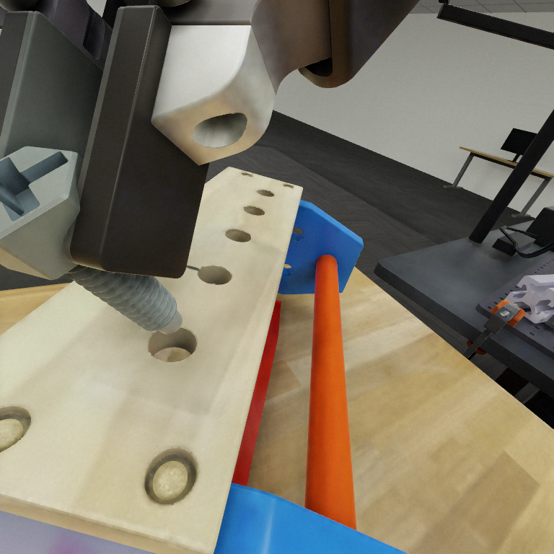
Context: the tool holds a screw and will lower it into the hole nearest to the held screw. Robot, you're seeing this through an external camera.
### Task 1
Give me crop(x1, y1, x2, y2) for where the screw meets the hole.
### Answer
crop(80, 200, 290, 410)
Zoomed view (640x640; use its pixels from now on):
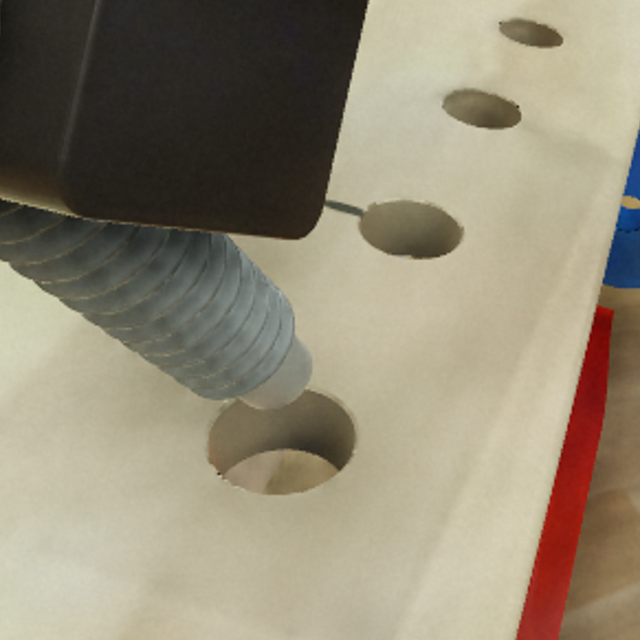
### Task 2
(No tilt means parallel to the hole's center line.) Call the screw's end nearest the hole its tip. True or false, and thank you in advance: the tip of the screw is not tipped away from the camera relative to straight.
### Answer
False
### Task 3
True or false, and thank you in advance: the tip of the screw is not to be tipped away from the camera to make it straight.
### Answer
True
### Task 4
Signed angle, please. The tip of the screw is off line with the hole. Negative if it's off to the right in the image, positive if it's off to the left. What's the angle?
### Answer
-25°
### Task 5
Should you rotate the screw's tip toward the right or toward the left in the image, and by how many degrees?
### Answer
Toward the left, 25°
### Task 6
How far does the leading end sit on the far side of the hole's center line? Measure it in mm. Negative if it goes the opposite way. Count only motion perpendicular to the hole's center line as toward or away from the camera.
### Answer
+0.5
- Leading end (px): (277, 374)
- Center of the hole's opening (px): (283, 435)
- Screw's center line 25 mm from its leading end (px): (125, 245)
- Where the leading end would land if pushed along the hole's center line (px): (275, 432)
